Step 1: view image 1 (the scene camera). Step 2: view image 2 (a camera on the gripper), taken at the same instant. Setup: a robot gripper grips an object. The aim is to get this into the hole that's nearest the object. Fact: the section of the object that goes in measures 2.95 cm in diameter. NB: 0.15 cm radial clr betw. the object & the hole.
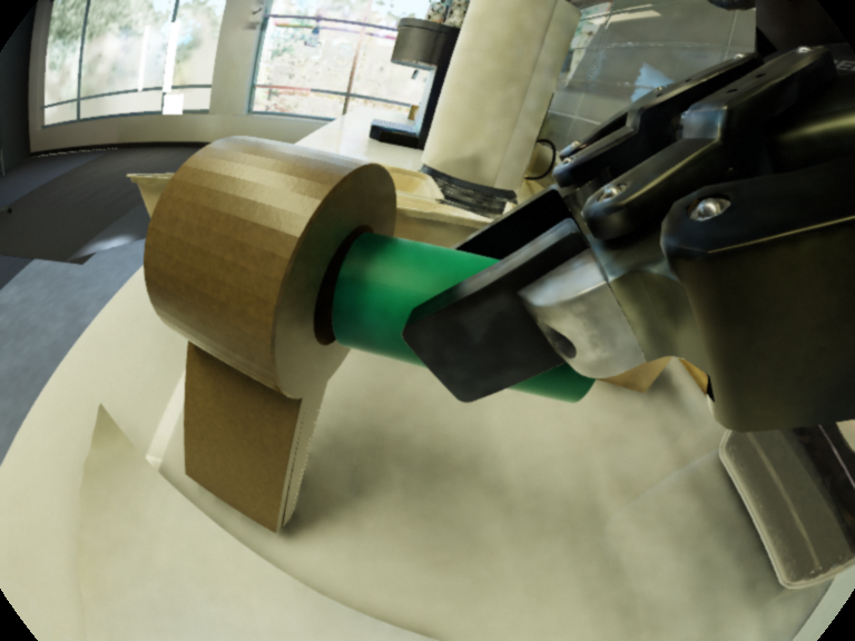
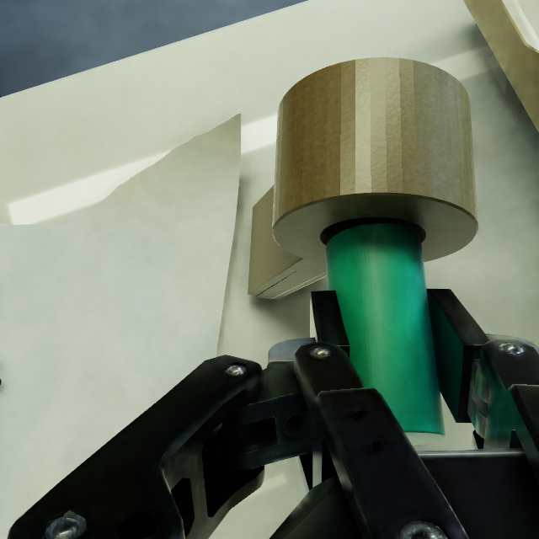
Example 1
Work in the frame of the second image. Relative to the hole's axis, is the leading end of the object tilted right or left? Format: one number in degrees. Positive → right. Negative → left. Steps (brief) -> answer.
Leading end at (372, 245)
30 mm back along its center line: (381, 338)
If it were straight, that would be at (373, 340)
The difference has a component of 8.2 px right
At about 3.49 px/mm, that's 8.2 / 3.49 = 2.3 mm
Its rear end leans asin(2.3 / 30) = 4° that way, so its leading end points left
Answer: -4
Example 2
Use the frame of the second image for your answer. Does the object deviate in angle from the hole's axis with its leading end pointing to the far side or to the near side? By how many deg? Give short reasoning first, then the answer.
If it were straight, the object would be seen about 70° from end-on
It's seen about 64° from end-on
Its rear end leans 70 - 64 = 6° to the near side, so its leading end points to the far side
Answer: 6° to the far side
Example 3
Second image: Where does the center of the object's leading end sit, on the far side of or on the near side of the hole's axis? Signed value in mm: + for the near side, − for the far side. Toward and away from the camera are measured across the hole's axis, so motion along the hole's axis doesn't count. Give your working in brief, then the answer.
The second image: leading end at (372, 245), hole at (372, 237)
The first image: leading end at (356, 289), hole at (347, 286)
Let g be the gap along the axis, d the offset away from the second image's camera, and s the offset to the right in the second image
s ≈ 0.0 mm
In the second image it looks 2.4 mm out along the axis: 0.93 g + 0.36 d = 2.4
In the first image it looks 0.0 mm across the axis (down is positive): 0.73 d - 0.69 s = 0.0
Solving: g = 2.6 mm, d = 0.0 mm
Answer: 0.0
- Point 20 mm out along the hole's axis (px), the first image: (420, 314)
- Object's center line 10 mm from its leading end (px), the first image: (393, 298)
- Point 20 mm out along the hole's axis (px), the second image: (372, 299)
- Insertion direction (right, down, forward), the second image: [0.04, -0.95, 0.30]
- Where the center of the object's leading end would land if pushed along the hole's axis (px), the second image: (372, 237)
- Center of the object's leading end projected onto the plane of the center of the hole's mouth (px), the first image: (347, 285)
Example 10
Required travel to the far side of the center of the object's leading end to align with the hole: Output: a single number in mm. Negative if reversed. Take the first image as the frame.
0.0
